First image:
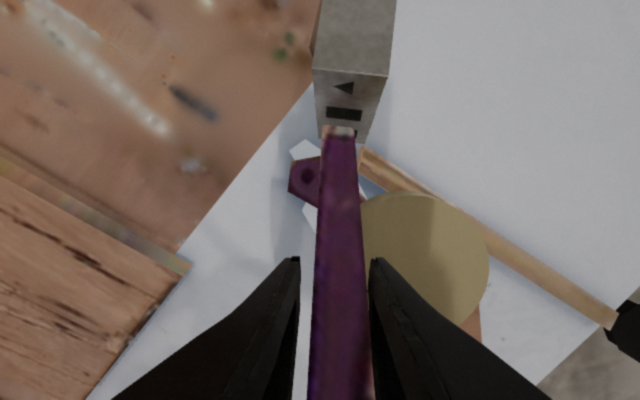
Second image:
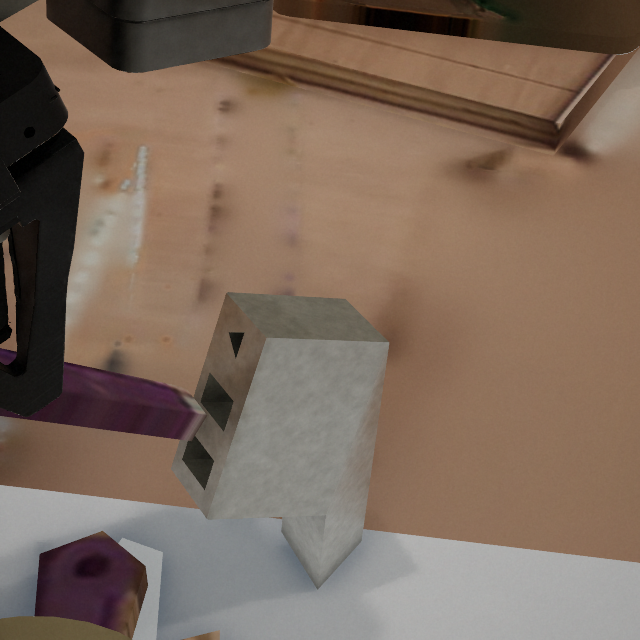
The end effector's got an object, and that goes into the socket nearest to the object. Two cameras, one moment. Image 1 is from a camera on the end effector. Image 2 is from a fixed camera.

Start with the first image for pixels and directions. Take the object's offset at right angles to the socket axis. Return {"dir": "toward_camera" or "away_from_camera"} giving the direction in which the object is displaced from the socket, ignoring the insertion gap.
{"dir": "away_from_camera"}
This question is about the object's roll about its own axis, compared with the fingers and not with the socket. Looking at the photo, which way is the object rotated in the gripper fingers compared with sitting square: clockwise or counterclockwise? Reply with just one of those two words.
clockwise
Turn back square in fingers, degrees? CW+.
-5°
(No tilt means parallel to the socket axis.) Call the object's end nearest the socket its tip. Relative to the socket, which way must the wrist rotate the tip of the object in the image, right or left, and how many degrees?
Right, 7 degrees
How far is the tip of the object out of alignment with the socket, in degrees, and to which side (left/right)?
7 degrees, left
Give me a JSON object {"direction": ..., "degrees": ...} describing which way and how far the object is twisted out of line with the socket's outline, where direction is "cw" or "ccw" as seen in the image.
{"direction": "cw", "degrees": 3}
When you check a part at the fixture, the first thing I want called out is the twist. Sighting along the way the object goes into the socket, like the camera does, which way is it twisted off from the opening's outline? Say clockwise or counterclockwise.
clockwise
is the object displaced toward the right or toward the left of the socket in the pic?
toward the left
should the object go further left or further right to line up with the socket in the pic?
further right
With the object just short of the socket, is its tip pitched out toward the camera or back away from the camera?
Back away from the camera
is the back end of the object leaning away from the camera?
no
